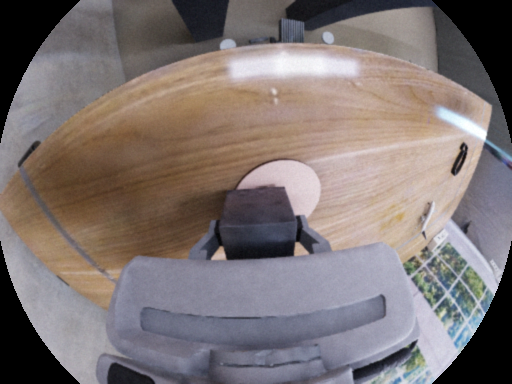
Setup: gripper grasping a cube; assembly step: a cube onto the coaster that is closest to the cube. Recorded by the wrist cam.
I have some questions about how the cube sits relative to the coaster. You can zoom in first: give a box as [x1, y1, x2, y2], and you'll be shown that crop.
[160, 60, 400, 300]
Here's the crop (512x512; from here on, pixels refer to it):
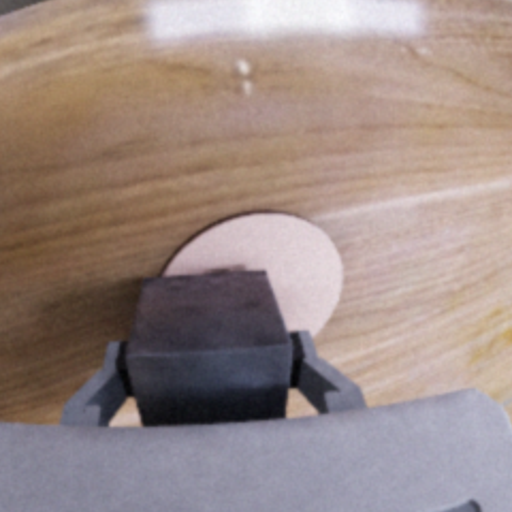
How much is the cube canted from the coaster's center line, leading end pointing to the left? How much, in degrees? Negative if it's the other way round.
-7
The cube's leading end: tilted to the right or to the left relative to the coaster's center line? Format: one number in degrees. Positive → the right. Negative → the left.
7
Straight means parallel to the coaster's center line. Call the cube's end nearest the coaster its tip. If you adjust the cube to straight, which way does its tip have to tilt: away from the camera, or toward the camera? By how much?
Toward the camera, 10 degrees
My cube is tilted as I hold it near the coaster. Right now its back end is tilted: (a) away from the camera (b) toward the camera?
b
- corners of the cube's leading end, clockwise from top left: (143, 276), (266, 268), (263, 366), (159, 373)
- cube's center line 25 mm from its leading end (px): (210, 360)
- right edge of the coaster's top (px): (343, 268)
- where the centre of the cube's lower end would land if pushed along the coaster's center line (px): (204, 314)
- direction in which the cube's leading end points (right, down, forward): [-0.02, -0.47, 0.88]
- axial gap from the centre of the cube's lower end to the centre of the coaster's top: 8.4 mm
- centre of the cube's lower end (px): (208, 326)
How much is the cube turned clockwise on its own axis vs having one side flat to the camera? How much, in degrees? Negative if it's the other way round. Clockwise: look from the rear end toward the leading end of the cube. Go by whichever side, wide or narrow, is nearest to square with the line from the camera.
-1
